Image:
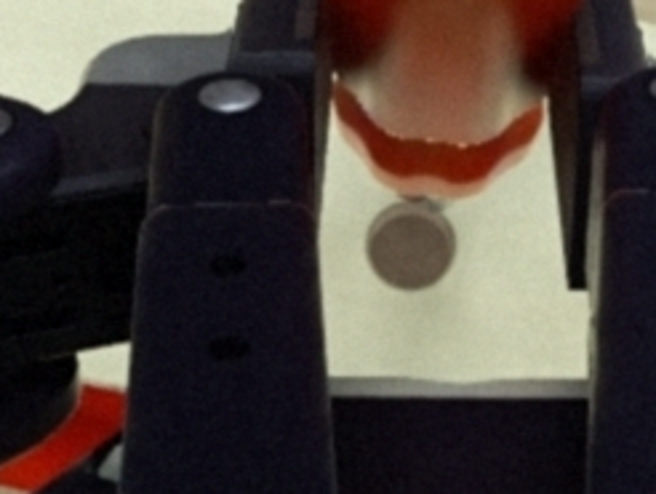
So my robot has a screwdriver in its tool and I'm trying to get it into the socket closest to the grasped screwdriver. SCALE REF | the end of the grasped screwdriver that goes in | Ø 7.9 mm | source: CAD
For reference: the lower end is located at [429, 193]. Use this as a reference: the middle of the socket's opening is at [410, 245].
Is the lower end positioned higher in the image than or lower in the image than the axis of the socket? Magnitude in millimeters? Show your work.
Lower end at [429, 193], socket at [410, 245]
Gap along the axis ≈ 2.2 mm
Pushed straight in, it lands at [428, 196]
Its miss has a component of 48.9 px toward the top of the picture
Scale that way ≈ 6.84 px/mm
Offset = 48.9 / 6.84 = 7.1 mm
Final answer: higher, 7.1 mm

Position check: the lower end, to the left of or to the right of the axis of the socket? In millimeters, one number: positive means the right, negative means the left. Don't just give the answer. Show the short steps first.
Lower end at [429, 193], socket at [410, 245]
Gap along the axis ≈ 2.2 mm
Pushed straight in, it lands at [428, 196]
Its miss has a component of 17.3 px to the right
Scale that way ≈ 6.92 px/mm
Offset = 17.3 / 6.92 = 2.5 mm
Final answer: 2.5

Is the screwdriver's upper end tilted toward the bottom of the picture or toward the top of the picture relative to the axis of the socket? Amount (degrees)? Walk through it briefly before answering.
Lower end at [429, 193]
50 mm back along its center line: [438, 102]
If it were straight, that would be at [439, 110]
The difference has a component of 7.7 px toward the top of the picture
At about 8.18 px/mm, that's 7.7 / 8.18 = 0.9 mm
Its upper end leans asin(0.9 / 50) = 1° that way, so its lower end points toward the bottom of the picture
Final answer: up, 1°
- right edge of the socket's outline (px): [453, 245]
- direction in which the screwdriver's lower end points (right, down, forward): [-0.07, 0.30, 0.95]
